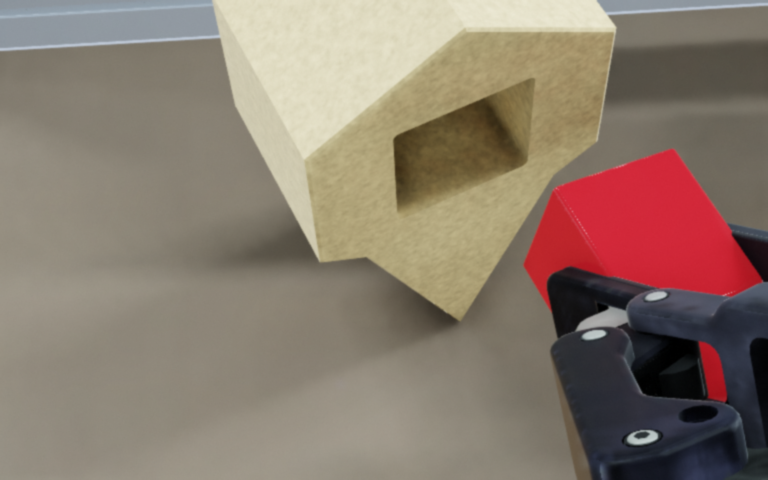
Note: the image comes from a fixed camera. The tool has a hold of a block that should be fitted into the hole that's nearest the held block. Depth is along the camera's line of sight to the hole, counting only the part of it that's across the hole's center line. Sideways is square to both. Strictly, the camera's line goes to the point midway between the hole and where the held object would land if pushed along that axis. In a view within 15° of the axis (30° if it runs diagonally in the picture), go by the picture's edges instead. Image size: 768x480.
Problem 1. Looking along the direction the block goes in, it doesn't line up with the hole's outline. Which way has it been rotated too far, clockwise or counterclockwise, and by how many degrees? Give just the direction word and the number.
clockwise 10
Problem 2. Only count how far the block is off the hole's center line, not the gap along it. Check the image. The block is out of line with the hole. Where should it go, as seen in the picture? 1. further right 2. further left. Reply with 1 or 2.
2
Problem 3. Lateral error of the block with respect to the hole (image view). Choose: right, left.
Right
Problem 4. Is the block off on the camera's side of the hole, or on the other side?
the other side
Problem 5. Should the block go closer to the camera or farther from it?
Closer
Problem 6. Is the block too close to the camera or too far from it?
Too far
